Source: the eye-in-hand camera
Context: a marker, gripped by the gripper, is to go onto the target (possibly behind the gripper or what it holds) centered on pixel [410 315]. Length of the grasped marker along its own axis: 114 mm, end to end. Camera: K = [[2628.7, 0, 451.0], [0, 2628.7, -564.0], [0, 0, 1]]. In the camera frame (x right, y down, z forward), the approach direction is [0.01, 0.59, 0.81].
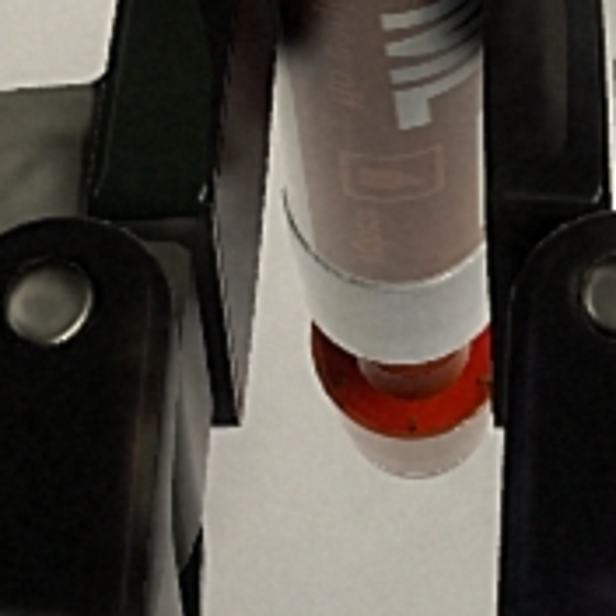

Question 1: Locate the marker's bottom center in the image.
(403, 257)

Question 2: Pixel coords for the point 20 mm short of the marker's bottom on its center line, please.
(395, 159)

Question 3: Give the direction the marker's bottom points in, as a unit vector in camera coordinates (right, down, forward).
[0.02, 0.62, 0.78]

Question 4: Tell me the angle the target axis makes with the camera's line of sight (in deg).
18

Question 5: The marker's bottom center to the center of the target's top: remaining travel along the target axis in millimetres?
24 mm

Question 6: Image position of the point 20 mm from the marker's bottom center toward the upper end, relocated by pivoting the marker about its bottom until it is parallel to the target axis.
(396, 170)

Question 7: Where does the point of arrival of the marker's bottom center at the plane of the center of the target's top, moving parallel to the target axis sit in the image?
(410, 347)

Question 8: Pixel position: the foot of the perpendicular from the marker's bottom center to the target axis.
(402, 223)

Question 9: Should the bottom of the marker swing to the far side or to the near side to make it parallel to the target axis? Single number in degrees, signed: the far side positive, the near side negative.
3

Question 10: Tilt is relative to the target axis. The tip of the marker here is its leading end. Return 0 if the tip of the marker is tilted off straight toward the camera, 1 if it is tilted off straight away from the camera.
0

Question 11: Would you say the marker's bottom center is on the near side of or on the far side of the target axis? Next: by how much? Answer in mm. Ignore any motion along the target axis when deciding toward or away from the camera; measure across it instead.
3 mm to the near side

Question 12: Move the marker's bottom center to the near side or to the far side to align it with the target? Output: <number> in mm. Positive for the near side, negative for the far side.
-3
